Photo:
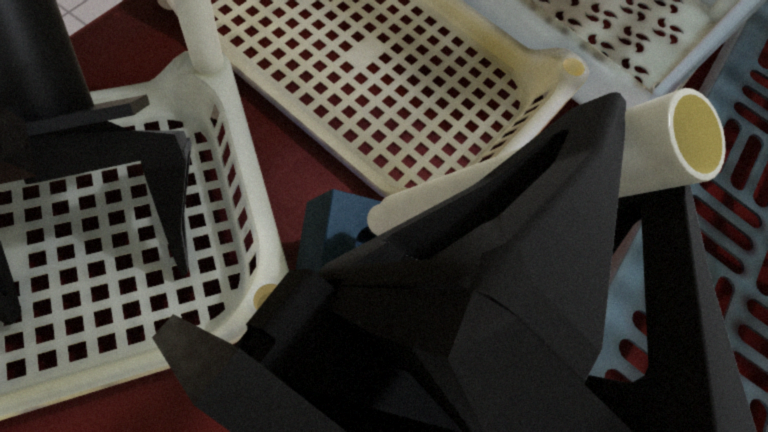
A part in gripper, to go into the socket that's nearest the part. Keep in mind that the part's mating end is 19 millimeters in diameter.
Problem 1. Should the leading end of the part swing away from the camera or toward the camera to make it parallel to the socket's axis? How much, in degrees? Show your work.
If it were straight, the part would be seen about 28° from end-on
It's seen about 29° from end-on
Its tail end leans 29 - 28 = 1° away from the camera, so its leading end points toward the camera
=> away, 1°
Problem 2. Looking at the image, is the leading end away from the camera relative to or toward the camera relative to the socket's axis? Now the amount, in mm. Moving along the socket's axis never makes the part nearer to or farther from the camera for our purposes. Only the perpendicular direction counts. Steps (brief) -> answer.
Leading end at (381, 220), socket at (374, 245)
Gap along the axis ≈ 27.6 mm
Pushed straight in, it lands at (357, 227)
Its miss has a component of 12.3 px toward the camera
Scale that way ≈ 1.77 px/mm
Offset = 12.3 / 1.77 = 6.9 mm
=> toward, 6.9 mm
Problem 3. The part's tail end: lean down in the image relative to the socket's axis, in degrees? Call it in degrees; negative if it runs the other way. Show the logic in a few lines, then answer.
Leading end at (381, 220)
50 mm back along its center line: (444, 203)
If it were straight, that would be at (442, 202)
The difference has a component of 1.2 px down in the image
At about 2.71 px/mm, that's 1.2 / 2.71 = 0.4 mm
Its tail end leans asin(0.4 / 50) = 0° that way
=> 0
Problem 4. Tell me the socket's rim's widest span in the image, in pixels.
41 px
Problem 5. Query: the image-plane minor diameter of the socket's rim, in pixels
36 px
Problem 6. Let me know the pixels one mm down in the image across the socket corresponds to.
2.0
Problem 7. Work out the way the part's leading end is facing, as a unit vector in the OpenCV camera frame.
[-0.47, 0.13, 0.87]
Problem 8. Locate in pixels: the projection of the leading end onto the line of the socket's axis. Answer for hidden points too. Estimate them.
(400, 240)
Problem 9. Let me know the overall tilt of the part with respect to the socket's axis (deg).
1°
